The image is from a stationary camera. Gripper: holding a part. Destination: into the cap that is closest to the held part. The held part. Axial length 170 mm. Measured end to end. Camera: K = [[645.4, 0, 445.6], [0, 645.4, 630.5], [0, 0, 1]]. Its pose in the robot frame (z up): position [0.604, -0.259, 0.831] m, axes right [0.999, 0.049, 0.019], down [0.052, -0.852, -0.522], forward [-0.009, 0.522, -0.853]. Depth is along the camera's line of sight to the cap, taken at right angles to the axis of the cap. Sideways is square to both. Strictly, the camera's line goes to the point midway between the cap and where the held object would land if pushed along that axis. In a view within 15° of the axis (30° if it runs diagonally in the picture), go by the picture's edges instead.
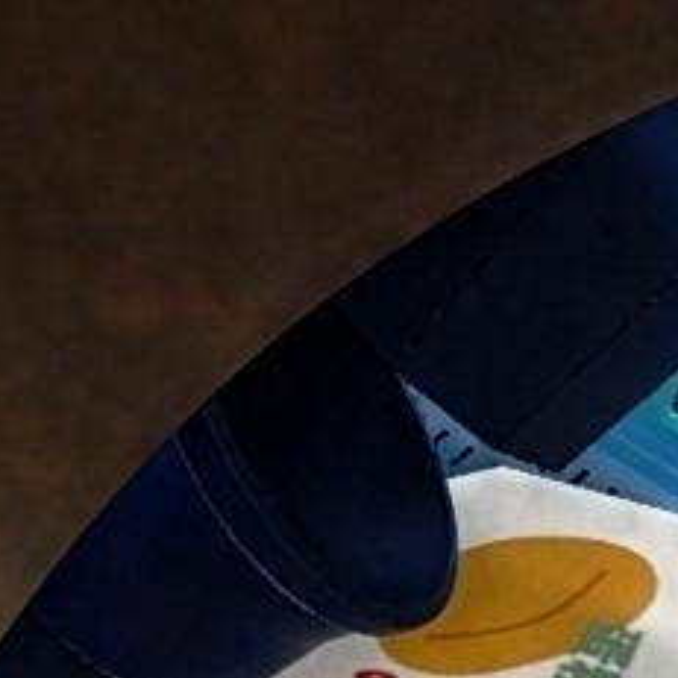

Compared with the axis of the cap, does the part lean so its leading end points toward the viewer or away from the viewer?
away
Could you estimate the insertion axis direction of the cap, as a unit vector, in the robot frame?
[-0.83, -0.08, -0.55]
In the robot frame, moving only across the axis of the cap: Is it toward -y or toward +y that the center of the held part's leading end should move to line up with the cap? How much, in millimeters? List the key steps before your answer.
Move toward the bottom of the picture ≈ 6.2 mm, along [0.52, -0.47, -0.71]
Move away from the viewer ≈ 0.4 mm, along [0.20, 0.88, -0.43]
y: 6.2 × -0.47 + 0.4 × 0.88 = -2.6 mm
=> -y, 2.6 mm
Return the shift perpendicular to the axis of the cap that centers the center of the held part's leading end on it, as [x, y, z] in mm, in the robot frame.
[3.3, -2.6, -4.6]
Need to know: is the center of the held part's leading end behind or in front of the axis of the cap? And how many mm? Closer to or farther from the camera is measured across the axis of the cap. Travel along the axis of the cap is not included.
in front, 0.4 mm
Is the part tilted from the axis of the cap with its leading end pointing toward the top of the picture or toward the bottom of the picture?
down
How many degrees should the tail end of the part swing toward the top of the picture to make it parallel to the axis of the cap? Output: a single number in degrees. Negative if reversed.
-17
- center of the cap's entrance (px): (352, 431)
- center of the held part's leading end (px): (437, 309)
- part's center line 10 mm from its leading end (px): (508, 224)
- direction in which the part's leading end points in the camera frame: [-0.66, 0.52, 0.54]
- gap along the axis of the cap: 15.4 mm
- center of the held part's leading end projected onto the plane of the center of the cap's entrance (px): (321, 381)
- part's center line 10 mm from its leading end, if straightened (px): (527, 253)
